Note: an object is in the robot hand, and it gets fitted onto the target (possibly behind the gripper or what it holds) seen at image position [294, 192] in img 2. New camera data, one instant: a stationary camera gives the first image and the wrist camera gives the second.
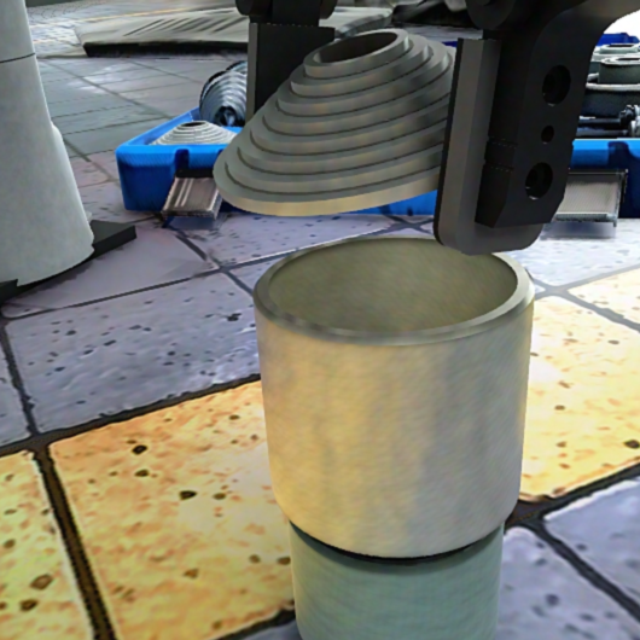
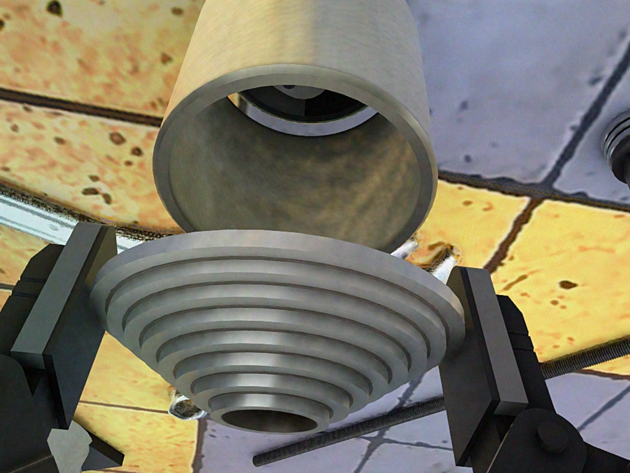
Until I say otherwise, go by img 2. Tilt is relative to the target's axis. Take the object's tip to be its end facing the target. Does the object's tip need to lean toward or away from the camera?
It needs to lean away from the camera.

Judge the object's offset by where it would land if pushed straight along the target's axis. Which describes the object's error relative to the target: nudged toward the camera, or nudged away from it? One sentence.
It's nudged away from the camera.
